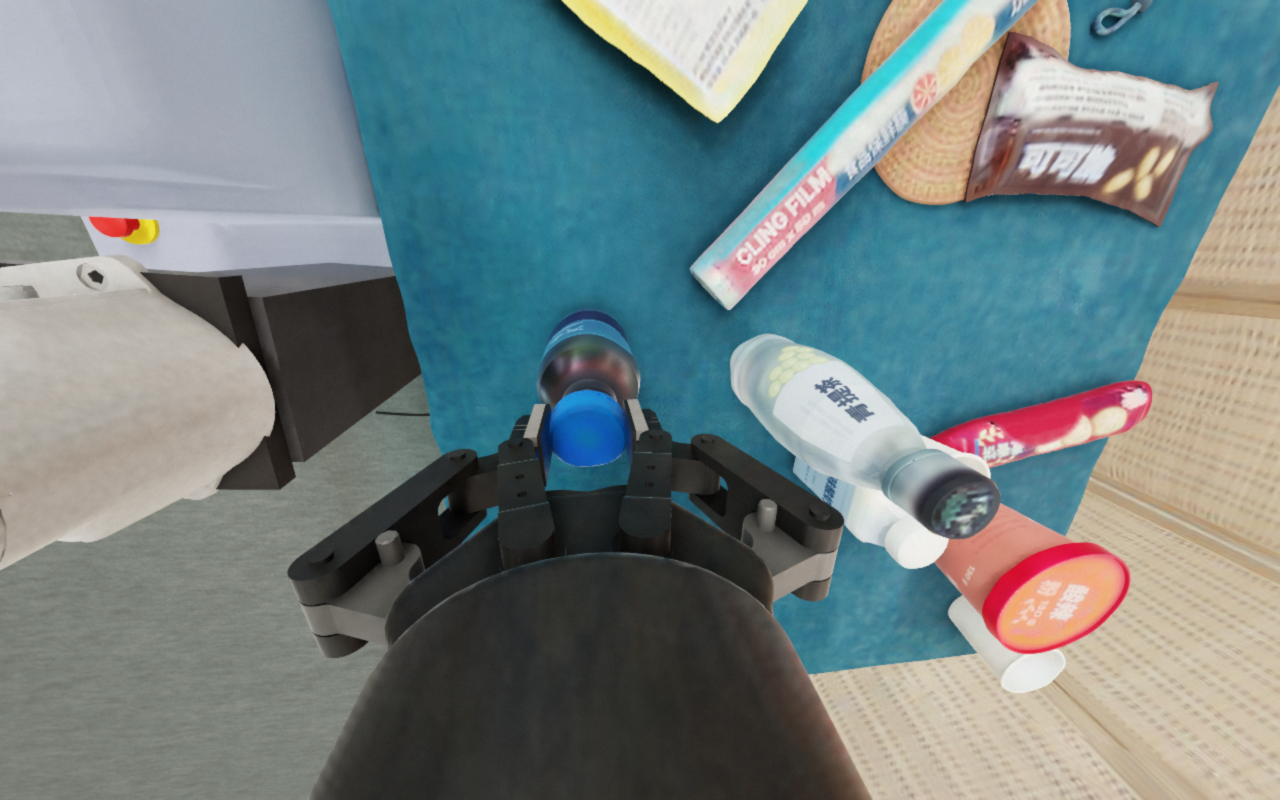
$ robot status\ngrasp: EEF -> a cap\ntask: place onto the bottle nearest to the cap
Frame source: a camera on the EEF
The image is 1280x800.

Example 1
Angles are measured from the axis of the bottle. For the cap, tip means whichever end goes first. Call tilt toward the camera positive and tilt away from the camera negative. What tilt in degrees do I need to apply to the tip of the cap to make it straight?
-7°
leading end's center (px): (588, 422)
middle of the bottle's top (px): (589, 414)
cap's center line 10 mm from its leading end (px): (588, 434)
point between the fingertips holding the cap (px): (588, 426)
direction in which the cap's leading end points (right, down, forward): [-0.11, -0.47, 0.88]
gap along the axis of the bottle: 14.7 mm
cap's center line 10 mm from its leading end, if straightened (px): (587, 432)
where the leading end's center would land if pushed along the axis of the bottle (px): (588, 410)
